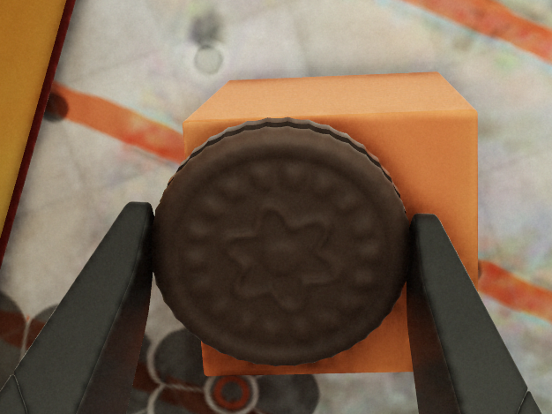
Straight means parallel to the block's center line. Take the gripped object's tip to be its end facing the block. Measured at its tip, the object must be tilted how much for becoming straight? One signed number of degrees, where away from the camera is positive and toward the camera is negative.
+5°

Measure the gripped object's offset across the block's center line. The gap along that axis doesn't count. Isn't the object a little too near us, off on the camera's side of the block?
Yes

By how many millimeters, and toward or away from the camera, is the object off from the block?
5.3 mm toward the camera.

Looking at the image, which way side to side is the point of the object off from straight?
Left

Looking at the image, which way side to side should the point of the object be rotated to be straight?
Right

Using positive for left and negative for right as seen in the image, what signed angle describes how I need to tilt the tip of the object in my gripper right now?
-4°

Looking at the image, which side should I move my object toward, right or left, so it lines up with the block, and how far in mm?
Right, 10.7 mm

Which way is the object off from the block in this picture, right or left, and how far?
Left, 10.7 mm

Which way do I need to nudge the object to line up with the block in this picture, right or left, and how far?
Right, 10.7 mm
